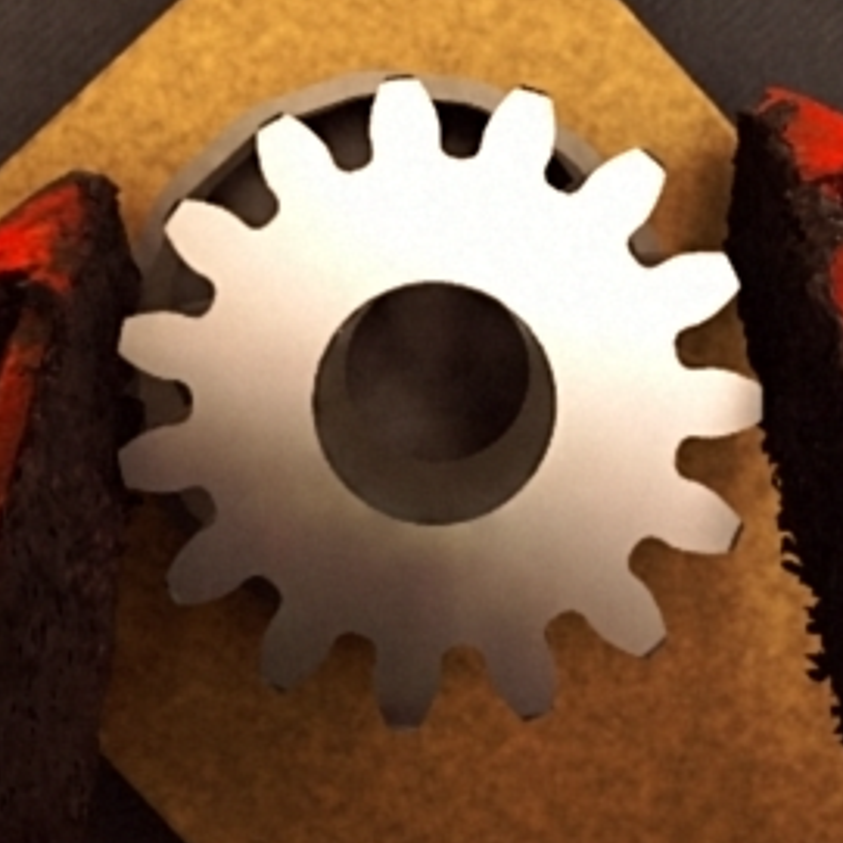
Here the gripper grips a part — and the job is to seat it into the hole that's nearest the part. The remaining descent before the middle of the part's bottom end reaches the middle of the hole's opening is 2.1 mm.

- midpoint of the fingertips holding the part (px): (426, 245)
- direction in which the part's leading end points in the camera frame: [0.05, 0.01, 1.00]
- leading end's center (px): (437, 369)
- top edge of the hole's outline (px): (394, 92)
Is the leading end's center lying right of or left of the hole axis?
right
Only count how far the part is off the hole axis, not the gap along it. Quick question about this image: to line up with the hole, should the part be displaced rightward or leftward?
It should be displaced leftward.
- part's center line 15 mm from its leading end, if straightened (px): (438, 405)
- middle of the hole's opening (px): (394, 355)
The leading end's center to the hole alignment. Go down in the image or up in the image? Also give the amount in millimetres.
0.8 mm up
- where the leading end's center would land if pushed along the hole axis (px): (437, 364)
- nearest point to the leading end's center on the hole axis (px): (394, 359)
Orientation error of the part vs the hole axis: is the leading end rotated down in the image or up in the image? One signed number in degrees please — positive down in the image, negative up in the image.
5
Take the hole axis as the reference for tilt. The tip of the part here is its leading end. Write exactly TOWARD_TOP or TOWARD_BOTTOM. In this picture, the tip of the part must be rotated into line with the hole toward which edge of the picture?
TOWARD_TOP
